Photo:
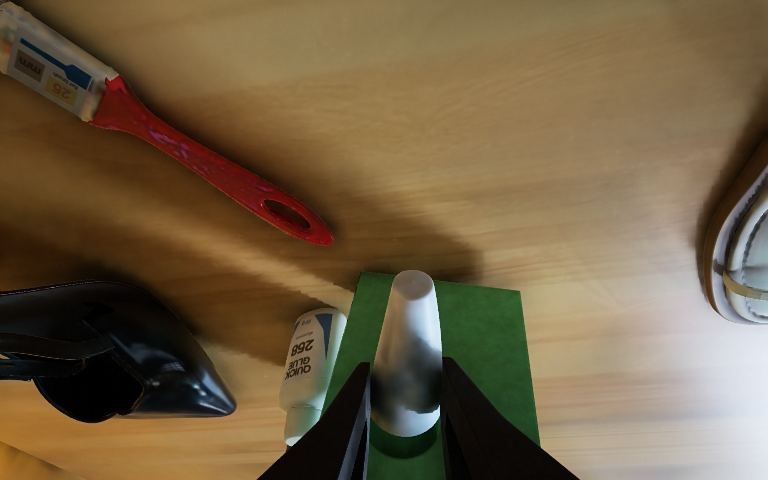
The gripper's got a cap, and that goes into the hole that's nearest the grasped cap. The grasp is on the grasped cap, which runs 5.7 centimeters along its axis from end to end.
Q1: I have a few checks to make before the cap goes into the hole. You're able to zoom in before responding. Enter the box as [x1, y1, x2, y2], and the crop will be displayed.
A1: [250, 170, 560, 480]
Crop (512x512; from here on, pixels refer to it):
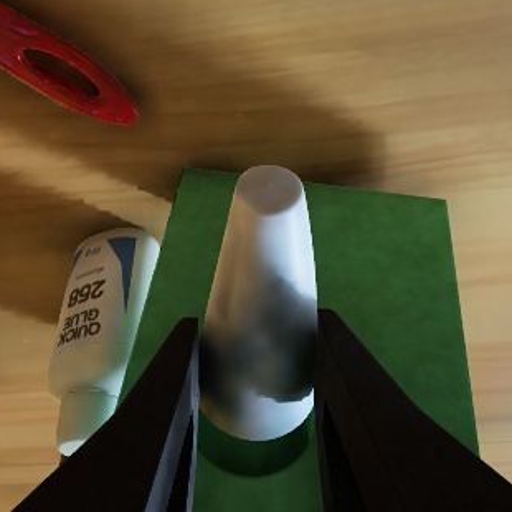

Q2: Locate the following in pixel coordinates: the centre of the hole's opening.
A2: (249, 409)

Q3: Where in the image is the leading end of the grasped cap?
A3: (254, 381)

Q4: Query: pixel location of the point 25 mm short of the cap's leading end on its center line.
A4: (259, 313)

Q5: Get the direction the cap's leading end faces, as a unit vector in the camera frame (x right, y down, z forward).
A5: [0.00, 0.73, 0.68]

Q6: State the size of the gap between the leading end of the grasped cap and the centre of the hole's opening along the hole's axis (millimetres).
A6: 26.4

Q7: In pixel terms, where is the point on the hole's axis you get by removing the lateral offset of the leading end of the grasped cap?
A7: (254, 353)

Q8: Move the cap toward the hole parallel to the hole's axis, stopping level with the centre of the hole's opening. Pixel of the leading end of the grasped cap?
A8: (249, 436)

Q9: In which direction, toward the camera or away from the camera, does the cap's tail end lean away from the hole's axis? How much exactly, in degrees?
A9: 0.2° toward

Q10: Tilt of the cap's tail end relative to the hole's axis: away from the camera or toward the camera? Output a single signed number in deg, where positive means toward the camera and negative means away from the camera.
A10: 0.2

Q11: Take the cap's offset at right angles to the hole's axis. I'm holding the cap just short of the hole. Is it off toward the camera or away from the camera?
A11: It's off toward the camera.

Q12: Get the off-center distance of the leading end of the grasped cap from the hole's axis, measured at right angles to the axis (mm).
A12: 5.7
